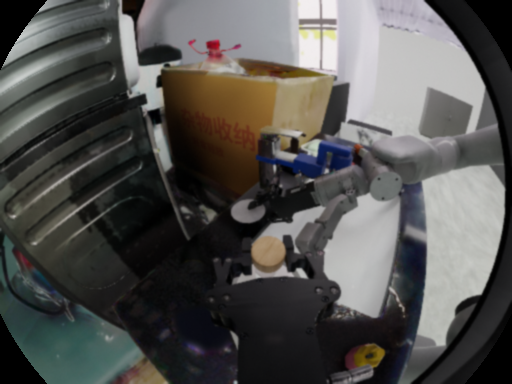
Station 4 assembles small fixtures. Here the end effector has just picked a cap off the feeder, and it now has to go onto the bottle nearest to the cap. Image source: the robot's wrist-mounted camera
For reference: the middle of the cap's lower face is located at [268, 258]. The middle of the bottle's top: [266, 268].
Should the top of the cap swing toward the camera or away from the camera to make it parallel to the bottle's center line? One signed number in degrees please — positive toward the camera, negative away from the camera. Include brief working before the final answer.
If it were straight, the cap would be seen about 33° from end-on
It's seen about 24° from end-on
Its top leans 33 - 24 = 9° toward the camera, so its bottom points away from the camera
Answer: -9

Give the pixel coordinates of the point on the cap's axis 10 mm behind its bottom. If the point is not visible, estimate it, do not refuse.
[268, 253]

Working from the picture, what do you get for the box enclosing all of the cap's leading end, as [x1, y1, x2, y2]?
[252, 244, 284, 273]

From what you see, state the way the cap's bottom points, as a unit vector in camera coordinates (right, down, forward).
[0.05, 0.69, 0.73]

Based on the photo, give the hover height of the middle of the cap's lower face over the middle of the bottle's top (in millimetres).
24.8

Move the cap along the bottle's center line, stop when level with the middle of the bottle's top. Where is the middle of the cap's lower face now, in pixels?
[268, 271]
